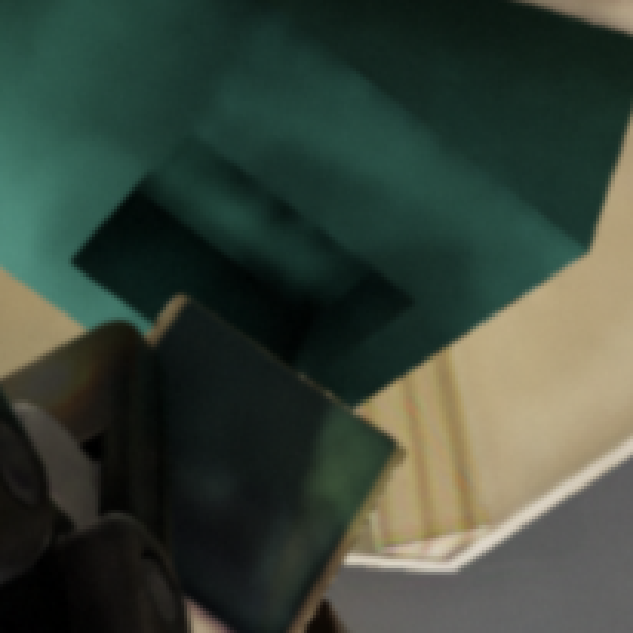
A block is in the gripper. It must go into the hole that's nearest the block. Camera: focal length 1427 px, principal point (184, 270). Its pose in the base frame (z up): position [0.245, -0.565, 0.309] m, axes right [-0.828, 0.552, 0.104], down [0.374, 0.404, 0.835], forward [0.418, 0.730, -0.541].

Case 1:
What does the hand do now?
Tilt the block's back end 7° right and 8° towards the camera, pivoting on its leading end. Roll it 11° clockwise, as seen from its back end. Shift the block 9.5 mm left and 1.7 mm towards the camera. Then guide it straight in.
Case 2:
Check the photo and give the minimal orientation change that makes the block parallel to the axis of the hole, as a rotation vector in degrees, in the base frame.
[0, -10, -4]
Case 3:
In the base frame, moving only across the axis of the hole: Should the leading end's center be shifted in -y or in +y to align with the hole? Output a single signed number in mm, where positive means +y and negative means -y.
-7.2
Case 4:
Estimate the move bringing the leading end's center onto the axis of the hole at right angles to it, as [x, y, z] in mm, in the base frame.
[4.4, -7.2, -4.8]
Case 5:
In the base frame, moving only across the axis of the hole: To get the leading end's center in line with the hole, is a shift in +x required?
Yes
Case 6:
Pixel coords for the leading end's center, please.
(256, 417)
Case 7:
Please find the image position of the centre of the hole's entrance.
(232, 280)
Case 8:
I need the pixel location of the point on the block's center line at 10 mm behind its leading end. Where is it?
(211, 485)
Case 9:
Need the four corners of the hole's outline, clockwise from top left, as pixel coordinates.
(187, 128), (417, 301), (270, 408), (67, 262)
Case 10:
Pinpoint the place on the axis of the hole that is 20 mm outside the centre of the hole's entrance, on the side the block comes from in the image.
(165, 405)
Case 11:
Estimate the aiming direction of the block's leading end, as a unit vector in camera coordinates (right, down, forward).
[0.52, -0.69, 0.50]
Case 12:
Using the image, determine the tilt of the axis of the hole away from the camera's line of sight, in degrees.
51
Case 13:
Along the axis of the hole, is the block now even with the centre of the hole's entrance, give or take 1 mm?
No
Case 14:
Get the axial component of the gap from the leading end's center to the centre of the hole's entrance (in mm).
14.7
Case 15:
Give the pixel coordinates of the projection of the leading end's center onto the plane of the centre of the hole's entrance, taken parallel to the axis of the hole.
(300, 325)
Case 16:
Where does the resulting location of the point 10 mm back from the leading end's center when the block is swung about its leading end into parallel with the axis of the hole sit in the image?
(223, 485)
